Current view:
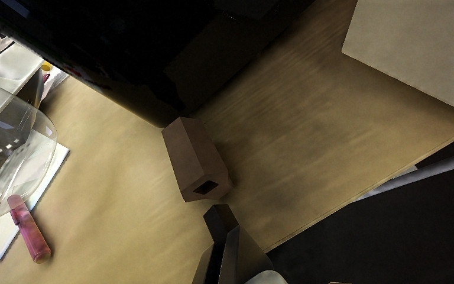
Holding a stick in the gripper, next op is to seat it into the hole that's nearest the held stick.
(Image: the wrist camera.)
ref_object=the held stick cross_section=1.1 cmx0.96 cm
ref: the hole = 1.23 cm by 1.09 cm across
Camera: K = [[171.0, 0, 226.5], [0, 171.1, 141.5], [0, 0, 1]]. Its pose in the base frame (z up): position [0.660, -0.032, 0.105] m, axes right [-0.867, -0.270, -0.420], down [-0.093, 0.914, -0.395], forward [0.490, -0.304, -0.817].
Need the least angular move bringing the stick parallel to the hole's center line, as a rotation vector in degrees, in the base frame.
[-1, -1, -5]
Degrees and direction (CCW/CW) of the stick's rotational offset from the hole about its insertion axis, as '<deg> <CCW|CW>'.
17 CCW
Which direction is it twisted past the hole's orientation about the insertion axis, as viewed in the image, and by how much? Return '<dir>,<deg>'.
counterclockwise,17
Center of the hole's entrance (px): (206, 187)
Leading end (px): (215, 209)
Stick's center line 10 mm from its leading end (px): (224, 227)
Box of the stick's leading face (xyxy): [201, 202, 228, 216]
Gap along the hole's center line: 12.2 mm
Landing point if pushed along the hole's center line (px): (206, 187)
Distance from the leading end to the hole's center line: 0.1 mm
